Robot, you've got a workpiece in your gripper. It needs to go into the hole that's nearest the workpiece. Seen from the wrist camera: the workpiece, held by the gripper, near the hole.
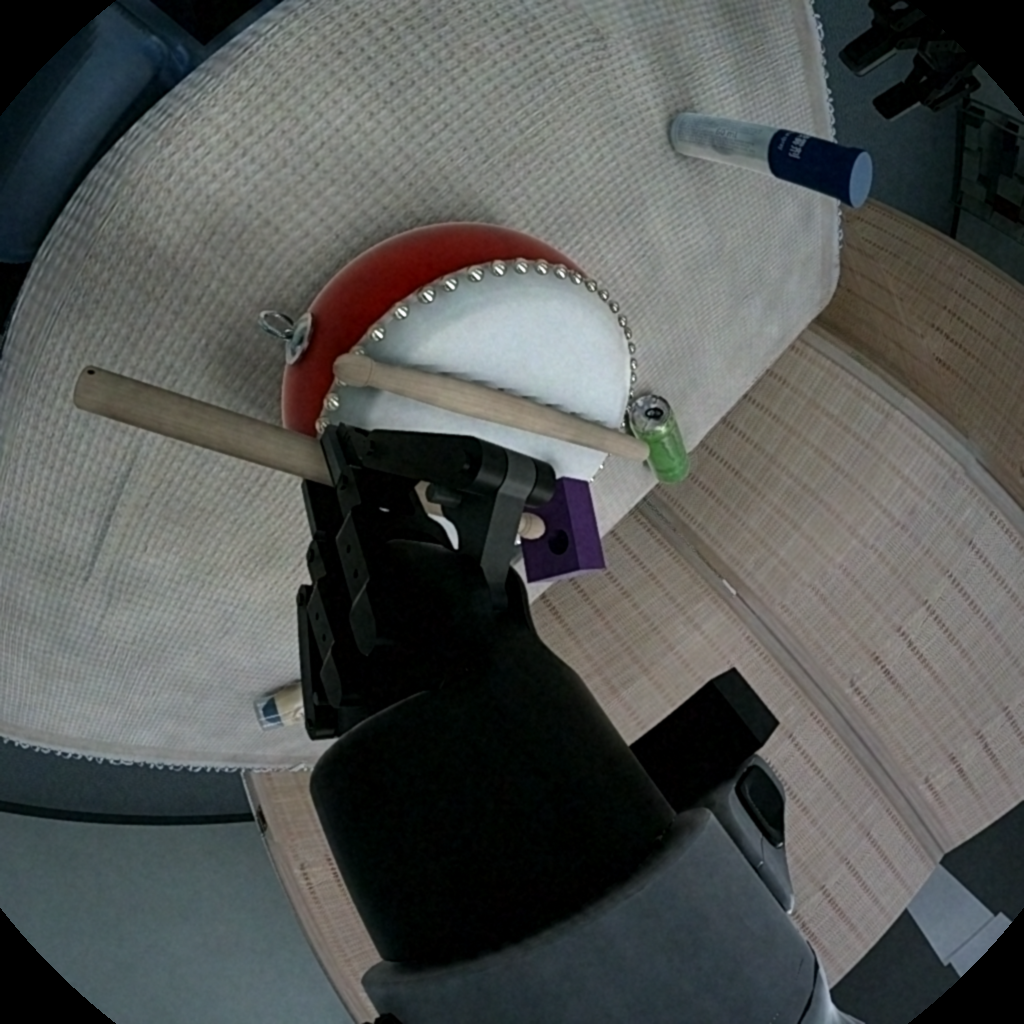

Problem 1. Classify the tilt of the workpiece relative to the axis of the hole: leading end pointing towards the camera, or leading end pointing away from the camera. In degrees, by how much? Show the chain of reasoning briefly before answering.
Leading end at [541, 529]
50 mm back along its center line: [468, 507]
If it were straight, that would be at [472, 526]
The difference has a component of 5.8 px away from the camera
At about 1.29 px/mm, that's 5.8 / 1.29 = 4.5 mm
Its tail end leans asin(4.5 / 50) = 5° that way, so its leading end points towards the camera
Answer: 5 degrees towards
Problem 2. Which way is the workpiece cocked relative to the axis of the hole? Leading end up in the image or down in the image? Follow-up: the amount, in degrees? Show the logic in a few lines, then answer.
Leading end at [541, 529]
50 mm back along its center line: [468, 507]
If it were straight, that would be at [472, 526]
The difference has a component of 19.0 px up in the image
At about 2.05 px/mm, that's 19.0 / 2.05 = 9.3 mm
Its tail end leans asin(9.3 / 50) = 11° that way, so its leading end points down in the image
Answer: 11 degrees down
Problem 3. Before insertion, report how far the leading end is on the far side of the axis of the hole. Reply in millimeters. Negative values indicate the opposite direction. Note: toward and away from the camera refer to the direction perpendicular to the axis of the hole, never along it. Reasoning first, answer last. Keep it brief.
Leading end at [541, 529], hole at [558, 541]
Gap along the axis ≈ 19.2 mm
Pushed straight in, it lands at [563, 530]
Its miss has a component of 4.9 px towards the camera
Scale that way ≈ 1.3 px/mm
Offset = 4.9 / 1.3 = 3.8 mm
Answer: -3.8
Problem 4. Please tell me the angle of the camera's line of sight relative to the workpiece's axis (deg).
48
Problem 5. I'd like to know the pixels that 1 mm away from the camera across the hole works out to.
1.3
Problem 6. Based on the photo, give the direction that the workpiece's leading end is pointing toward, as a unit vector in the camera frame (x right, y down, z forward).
[0.76, 0.24, 0.61]
